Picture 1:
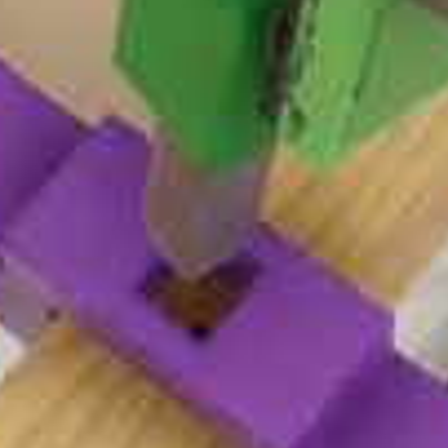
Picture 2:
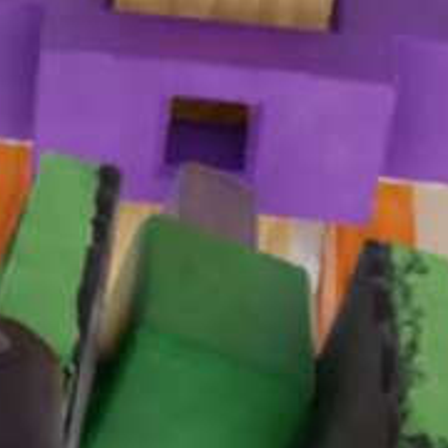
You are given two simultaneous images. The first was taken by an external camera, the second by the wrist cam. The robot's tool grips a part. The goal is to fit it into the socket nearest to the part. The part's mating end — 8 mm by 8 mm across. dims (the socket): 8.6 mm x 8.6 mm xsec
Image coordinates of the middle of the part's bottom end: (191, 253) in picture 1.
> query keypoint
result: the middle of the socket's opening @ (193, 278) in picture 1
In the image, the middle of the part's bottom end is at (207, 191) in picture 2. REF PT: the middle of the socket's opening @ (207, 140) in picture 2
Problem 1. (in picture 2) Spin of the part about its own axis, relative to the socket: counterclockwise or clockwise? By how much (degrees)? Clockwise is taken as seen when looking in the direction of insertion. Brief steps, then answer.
Across its leading end, its midline runs from (179, 181) to (234, 202)
Matched to the socket, that would run from (177, 188) to (236, 194)
So it's rolled about 16° clockwise
Answer: clockwise, 16 deg

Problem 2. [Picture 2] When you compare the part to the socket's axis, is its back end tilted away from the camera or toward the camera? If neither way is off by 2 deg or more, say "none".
toward

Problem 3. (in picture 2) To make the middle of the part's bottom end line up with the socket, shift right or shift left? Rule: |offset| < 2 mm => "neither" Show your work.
Leading end at (207, 191), socket at (207, 140)
Gap along the axis ≈ 8.3 mm
Pushed straight in, it lands at (211, 144)
Its miss has a component of 4.7 px right
Scale that way ≈ 9.77 px/mm
Offset = 4.7 / 9.77 = 0.5 mm
Answer: neither

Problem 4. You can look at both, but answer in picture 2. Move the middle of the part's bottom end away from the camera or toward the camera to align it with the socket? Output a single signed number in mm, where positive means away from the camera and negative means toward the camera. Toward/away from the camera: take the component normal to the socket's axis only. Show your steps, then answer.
Picture 2: leading end at (207, 191), socket at (207, 140)
Picture 1: leading end at (191, 253), socket at (193, 278)
Let g be the gap along the axis, d the offset away from picture 2's camera, and s the offset to the right in picture 2
s ≈ 0.5 mm
In picture 2 it looks 5.1 mm out along the axis: 0.56 g + 0.83 d = 5.1
In picture 1 it looks 2.4 mm out along the axis: 0.36 g - 0.68 d - 0.64 s = 2.4
Solving: g = 8.4 mm, d = 0.5 mm
Answer: -0.5
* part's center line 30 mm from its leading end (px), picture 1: (229, 71)
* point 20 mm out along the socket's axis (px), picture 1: (184, 200)
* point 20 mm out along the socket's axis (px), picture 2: (195, 259)
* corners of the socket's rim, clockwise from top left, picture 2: (165, 97), (257, 107), (247, 181), (157, 172)
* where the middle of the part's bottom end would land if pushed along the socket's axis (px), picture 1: (194, 284)
